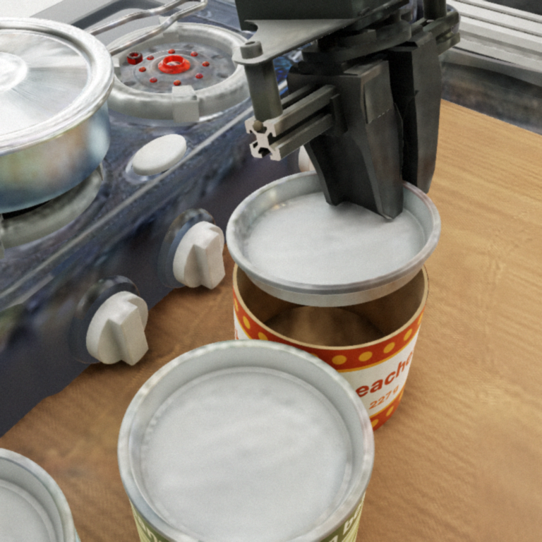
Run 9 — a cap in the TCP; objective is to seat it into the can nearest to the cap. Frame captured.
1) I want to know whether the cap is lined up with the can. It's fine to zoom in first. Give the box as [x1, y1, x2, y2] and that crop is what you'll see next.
[180, 130, 490, 440]
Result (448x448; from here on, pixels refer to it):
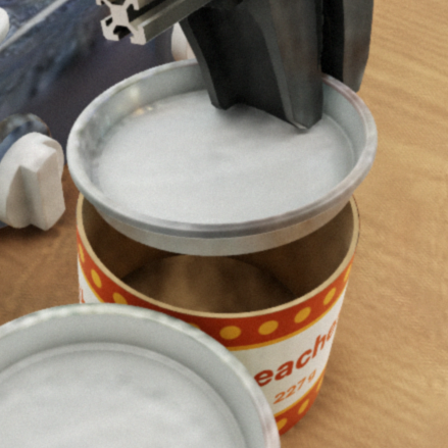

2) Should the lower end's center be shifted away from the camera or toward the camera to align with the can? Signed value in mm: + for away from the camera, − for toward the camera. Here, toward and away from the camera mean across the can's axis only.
+1.1

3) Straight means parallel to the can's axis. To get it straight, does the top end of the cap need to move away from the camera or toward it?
Toward

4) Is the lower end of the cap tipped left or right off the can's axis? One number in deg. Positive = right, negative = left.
+7

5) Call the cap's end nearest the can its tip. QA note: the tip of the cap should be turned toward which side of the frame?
Left

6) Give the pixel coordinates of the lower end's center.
(221, 167)

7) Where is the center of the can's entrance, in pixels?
(217, 210)

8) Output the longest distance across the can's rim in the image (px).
272 px

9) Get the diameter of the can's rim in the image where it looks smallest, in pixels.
191 px

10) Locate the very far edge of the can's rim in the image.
(225, 123)

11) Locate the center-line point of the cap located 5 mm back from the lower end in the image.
(220, 149)

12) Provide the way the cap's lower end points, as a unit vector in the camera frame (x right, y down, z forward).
[0.10, 0.78, 0.61]

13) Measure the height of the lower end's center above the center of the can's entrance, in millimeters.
14.5 mm

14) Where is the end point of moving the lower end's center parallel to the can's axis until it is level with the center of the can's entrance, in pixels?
(216, 213)

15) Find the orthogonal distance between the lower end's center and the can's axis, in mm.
1.1 mm
